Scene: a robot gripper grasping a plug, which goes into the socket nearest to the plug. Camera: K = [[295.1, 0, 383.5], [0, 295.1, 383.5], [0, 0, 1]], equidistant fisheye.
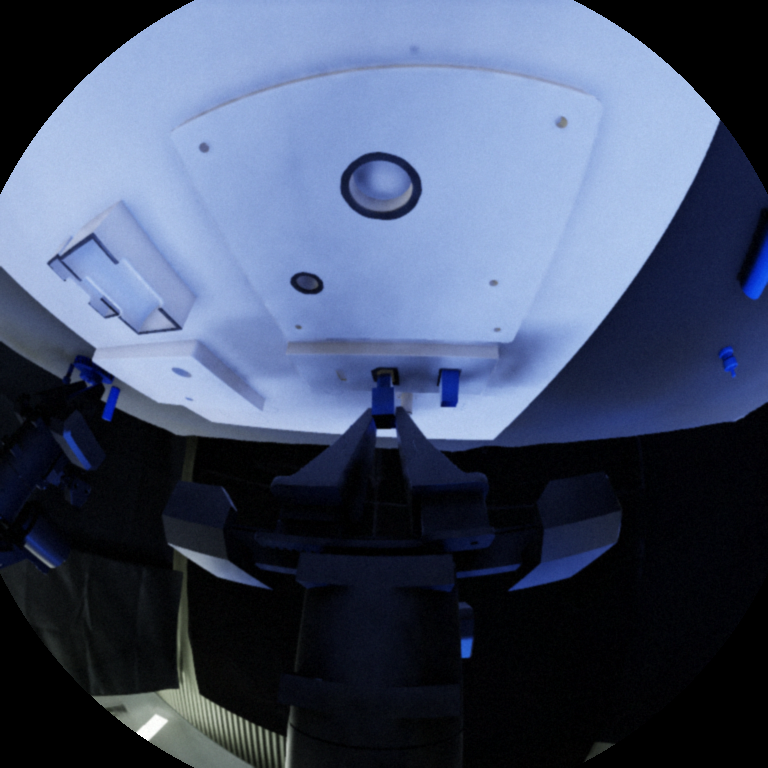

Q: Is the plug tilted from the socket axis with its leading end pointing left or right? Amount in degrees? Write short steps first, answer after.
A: Leading end at (385, 380)
20 mm back along its center line: (385, 411)
If it were straight, that would be at (382, 412)
The difference has a component of 2.4 px right
At about 1.77 px/mm, that's 2.4 / 1.77 = 1.4 mm
Its tail end leans asin(1.4 / 20) = 4° that way, so its leading end points left
Final answer: left, 4 degrees

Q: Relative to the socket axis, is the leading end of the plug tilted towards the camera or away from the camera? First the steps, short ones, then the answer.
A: Leading end at (385, 380)
20 mm back along its center line: (385, 411)
If it were straight, that would be at (382, 412)
The difference has a component of 1.3 px towards the camera
At about 0.56 px/mm, that's 1.3 / 0.56 = 2.3 mm
Its tail end leans asin(2.3 / 20) = 7° that way, so its leading end points away from the camera
Final answer: away
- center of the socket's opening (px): (386, 376)
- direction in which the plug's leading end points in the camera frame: [0.00, -0.86, 0.51]
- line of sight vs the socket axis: 65 degrees
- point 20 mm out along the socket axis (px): (383, 408)
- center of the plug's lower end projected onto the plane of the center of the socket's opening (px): (385, 377)
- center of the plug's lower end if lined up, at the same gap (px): (385, 379)
